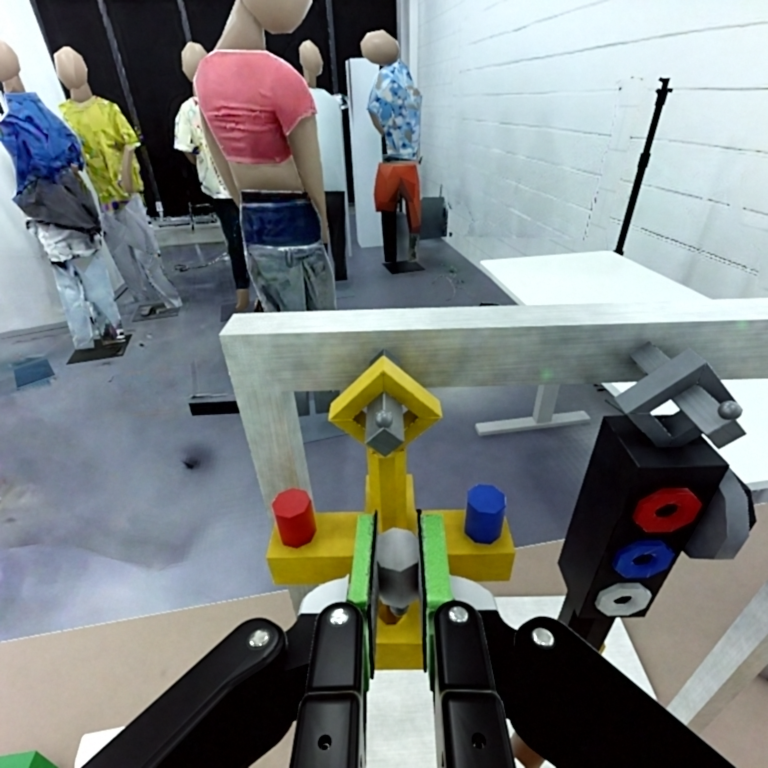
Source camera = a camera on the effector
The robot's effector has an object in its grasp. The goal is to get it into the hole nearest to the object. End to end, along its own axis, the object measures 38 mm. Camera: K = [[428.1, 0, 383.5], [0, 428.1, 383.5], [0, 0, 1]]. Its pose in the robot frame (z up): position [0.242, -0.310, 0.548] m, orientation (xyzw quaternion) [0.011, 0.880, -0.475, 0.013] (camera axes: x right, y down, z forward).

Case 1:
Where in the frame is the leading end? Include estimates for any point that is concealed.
(399, 612)
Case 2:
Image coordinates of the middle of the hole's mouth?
(390, 610)
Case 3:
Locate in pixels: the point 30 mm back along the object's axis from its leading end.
(397, 562)
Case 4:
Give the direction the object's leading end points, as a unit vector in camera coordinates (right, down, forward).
[0.04, 0.84, 0.53]
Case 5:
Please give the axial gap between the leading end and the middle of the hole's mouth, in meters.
0.003 m
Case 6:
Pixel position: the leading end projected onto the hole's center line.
(390, 605)
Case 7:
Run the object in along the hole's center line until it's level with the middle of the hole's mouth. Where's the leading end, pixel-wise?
(399, 617)
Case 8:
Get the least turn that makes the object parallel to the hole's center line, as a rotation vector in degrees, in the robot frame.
[-1, -1, 0]
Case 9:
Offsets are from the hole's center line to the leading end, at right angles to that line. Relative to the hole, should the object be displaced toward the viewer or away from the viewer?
Away from the viewer
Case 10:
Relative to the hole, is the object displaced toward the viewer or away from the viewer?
Toward the viewer
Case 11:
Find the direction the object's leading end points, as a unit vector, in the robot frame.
[-0.01, 0.02, -1.00]
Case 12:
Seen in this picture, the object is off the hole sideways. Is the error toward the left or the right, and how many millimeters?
Toward the right, 3 mm
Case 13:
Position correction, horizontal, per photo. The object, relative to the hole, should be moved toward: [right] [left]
Left
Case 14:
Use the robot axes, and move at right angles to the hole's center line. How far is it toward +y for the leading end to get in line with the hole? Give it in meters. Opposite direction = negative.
-0.003
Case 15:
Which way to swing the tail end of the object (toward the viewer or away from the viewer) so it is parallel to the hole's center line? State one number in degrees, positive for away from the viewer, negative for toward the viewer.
-1
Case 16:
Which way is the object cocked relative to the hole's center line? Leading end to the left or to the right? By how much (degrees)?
Right, 1°
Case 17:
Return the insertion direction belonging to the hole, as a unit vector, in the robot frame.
[0.00, 0.00, -1.00]
